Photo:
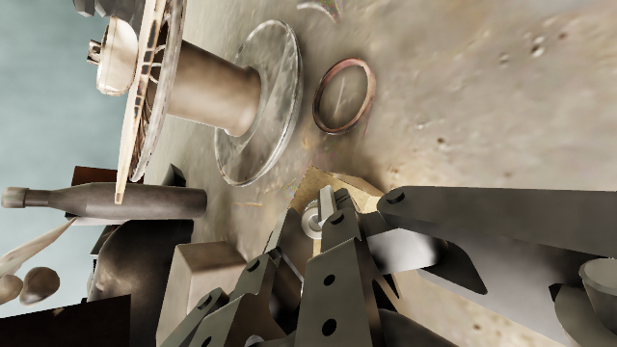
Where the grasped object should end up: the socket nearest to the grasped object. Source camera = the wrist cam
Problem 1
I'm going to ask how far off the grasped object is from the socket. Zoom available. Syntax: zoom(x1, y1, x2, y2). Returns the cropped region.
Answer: zoom(260, 170, 360, 270)
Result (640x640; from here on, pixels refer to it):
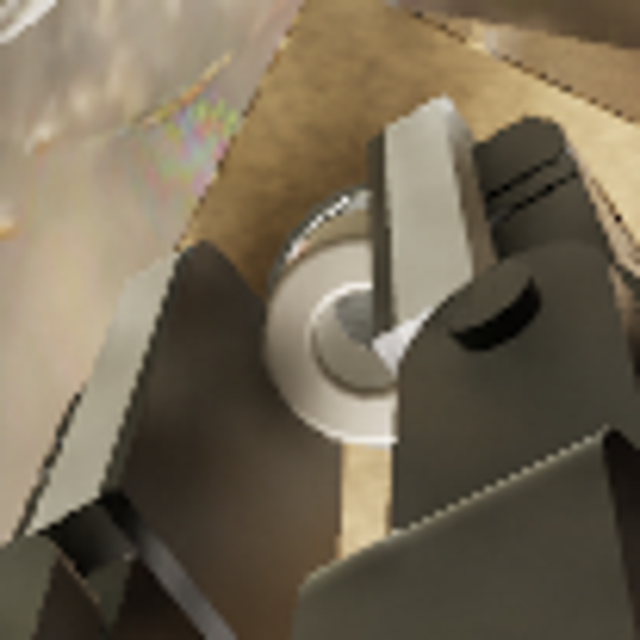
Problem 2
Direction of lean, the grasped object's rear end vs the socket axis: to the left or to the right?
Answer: Left
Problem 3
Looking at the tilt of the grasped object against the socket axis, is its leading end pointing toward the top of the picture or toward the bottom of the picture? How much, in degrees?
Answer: Up, 13 degrees
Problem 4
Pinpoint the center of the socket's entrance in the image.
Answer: (399, 312)
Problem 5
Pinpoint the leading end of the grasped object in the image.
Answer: (382, 303)
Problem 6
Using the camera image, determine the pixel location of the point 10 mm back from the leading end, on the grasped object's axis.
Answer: (367, 339)
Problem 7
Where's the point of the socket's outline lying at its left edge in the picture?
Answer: (274, 311)
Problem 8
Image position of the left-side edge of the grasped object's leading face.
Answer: (282, 300)
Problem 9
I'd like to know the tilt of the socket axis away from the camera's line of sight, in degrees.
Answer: 4 degrees
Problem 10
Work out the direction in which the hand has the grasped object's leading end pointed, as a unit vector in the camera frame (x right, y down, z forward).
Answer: [0.16, -0.09, 0.98]
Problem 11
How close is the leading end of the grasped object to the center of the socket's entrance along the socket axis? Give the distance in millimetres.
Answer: Unclear when looking along the axis: probably 2 to 16 mm. A look from the side would settle it.
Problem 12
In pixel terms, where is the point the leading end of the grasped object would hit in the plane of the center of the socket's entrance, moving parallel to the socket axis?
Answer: (382, 300)
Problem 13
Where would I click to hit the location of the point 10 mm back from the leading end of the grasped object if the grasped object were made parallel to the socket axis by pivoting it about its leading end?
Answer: (381, 310)
